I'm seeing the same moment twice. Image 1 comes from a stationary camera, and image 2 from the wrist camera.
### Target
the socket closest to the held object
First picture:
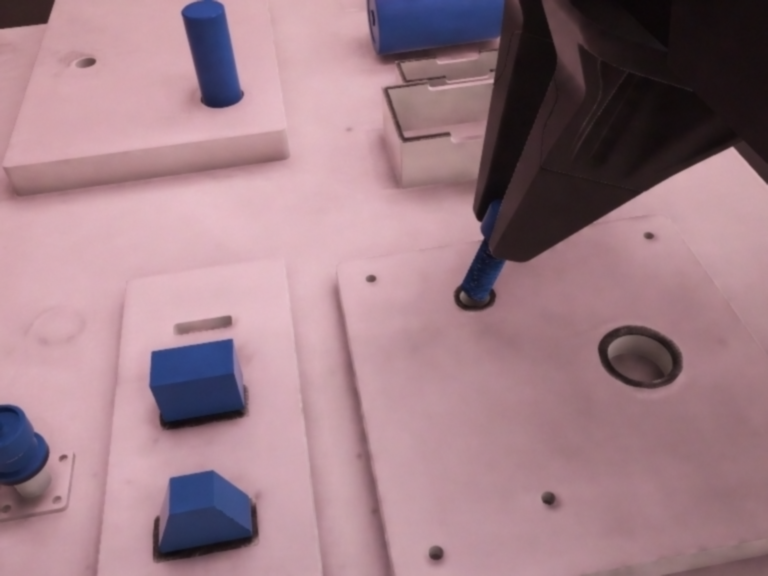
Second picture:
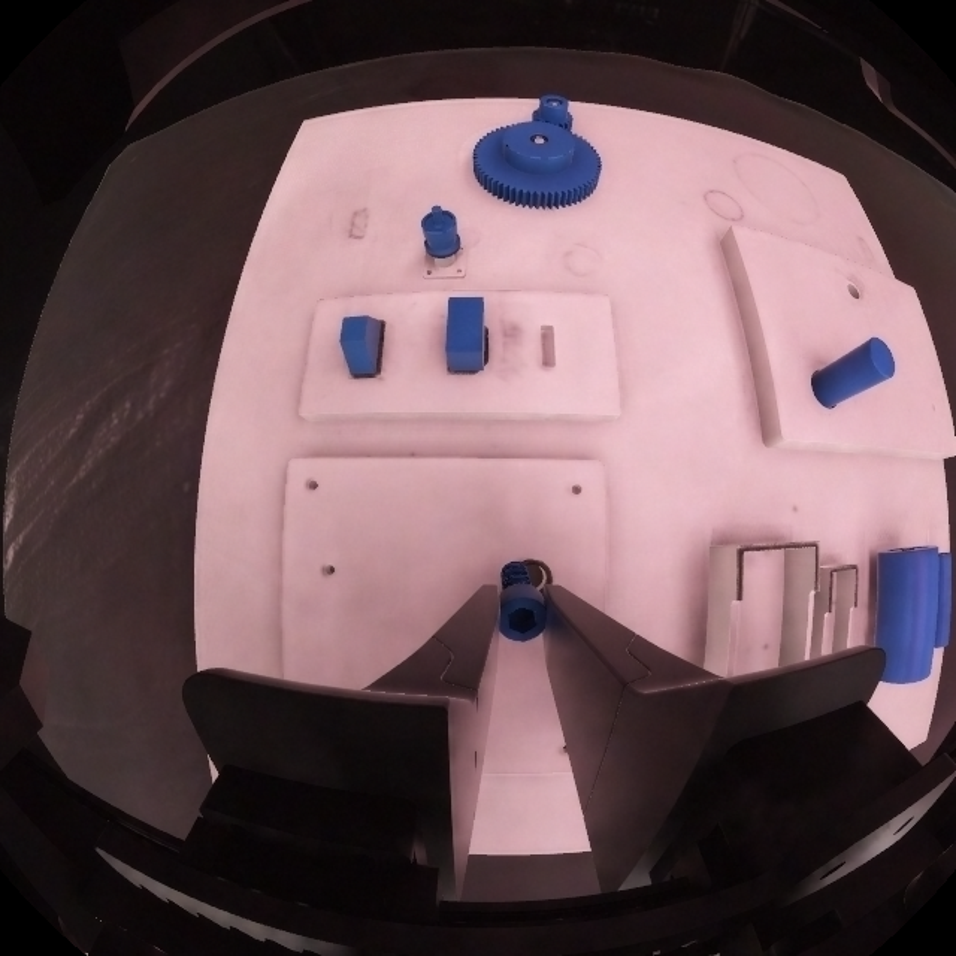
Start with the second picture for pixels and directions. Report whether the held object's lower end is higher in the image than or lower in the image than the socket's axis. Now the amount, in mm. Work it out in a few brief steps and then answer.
Leading end at (514, 572), socket at (532, 578)
Gap along the axis ≈ 8.6 mm
Pushed straight in, it lands at (513, 571)
Its miss has a component of 7.6 px up in the image
Scale that way ≈ 3.09 px/mm
Offset = 7.6 / 3.09 = 2.5 mm
Answer: Higher, 2.5 mm
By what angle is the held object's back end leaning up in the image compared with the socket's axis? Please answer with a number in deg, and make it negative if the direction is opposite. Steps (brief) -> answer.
Leading end at (514, 572)
20 mm back along its center line: (519, 604)
If it were straight, that would be at (517, 577)
The difference has a component of 27.5 px down in the image
At about 3.86 px/mm, that's 27.5 / 3.86 = 7.1 mm
Its back end leans asin(7.1 / 20) = 21° that way, so its leading end points up in the image
Answer: -21
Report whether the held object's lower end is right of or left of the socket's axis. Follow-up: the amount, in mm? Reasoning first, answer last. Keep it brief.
Leading end at (514, 572), socket at (532, 578)
Gap along the axis ≈ 8.6 mm
Pushed straight in, it lands at (513, 571)
Its miss has a component of 19.4 px left
Scale that way ≈ 3.11 px/mm
Offset = 19.4 / 3.11 = 6.2 mm
Answer: Left, 6.2 mm
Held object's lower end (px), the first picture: (473, 291)
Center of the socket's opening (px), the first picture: (474, 296)
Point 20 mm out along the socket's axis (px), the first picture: (477, 246)
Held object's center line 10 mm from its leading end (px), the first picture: (487, 264)
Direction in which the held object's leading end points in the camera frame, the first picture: [-0.30, 0.74, 0.60]
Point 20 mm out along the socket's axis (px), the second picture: (538, 584)
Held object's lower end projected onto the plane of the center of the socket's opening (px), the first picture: (472, 312)
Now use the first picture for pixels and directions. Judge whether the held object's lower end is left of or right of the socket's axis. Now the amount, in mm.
Left, 0.4 mm
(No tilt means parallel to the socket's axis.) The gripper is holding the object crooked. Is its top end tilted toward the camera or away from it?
away
